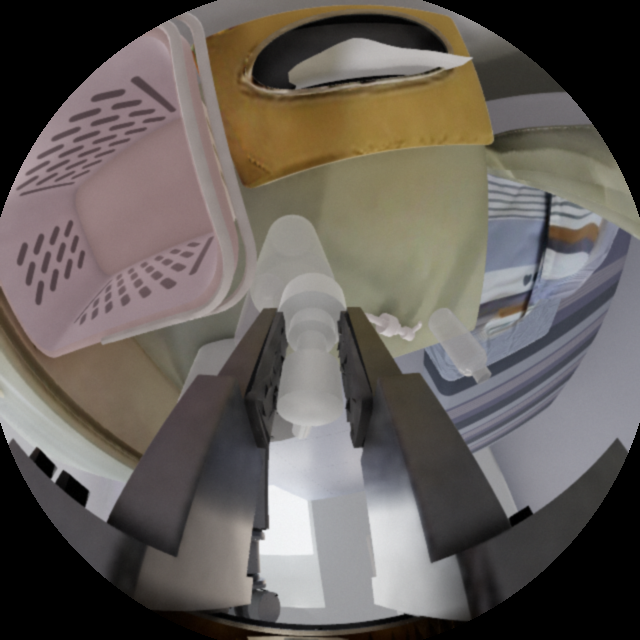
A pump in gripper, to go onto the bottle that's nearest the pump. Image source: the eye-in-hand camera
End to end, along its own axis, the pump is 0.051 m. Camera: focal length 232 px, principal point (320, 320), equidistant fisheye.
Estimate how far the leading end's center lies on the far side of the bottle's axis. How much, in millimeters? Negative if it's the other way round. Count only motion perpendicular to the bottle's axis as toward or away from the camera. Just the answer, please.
-10

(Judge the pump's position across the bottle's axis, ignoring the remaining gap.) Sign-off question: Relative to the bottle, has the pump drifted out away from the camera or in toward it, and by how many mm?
In toward the camera, 10 mm

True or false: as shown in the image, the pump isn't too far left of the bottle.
True

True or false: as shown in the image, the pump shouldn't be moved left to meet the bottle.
False
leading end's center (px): (313, 301)
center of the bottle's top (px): (293, 303)
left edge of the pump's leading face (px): (282, 302)
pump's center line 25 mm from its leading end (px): (311, 342)
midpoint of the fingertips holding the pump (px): (312, 331)
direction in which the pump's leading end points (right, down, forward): [0.00, -0.59, 0.81]
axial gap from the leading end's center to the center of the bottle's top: 16 mm
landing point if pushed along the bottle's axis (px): (310, 283)
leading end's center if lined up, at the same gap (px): (293, 322)
